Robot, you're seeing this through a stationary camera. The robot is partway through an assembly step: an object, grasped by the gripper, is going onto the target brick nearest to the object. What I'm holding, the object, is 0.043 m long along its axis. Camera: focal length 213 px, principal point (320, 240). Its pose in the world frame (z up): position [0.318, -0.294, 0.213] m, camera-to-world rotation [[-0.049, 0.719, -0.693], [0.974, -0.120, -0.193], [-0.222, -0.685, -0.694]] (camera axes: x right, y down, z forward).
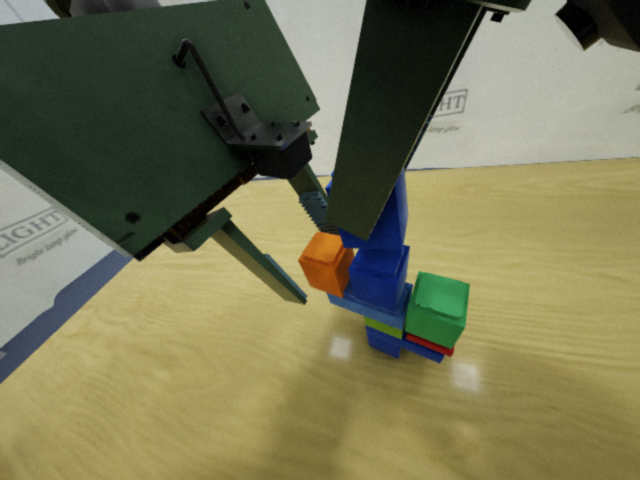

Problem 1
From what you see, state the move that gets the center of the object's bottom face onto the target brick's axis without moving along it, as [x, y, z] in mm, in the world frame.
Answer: [0.2, 0.5, 0.0]
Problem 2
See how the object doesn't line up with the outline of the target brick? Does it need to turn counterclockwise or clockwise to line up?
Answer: clockwise
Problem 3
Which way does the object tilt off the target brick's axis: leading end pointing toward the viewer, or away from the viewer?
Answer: Toward
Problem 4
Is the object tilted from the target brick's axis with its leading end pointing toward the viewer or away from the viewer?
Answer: Toward
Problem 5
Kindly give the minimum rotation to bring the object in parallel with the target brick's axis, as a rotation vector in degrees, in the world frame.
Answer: [-6, 9, 0]
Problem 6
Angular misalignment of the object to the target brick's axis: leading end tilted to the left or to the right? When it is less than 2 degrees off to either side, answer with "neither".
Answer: Right
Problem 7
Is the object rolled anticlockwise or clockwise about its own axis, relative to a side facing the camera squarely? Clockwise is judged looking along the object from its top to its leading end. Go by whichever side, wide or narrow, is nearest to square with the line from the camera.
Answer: Clockwise
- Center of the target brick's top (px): (379, 253)
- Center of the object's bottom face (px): (377, 231)
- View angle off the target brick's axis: 40 degrees
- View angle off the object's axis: 54 degrees
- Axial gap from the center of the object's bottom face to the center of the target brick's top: 20.0 mm
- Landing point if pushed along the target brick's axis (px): (378, 252)
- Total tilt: 11 degrees
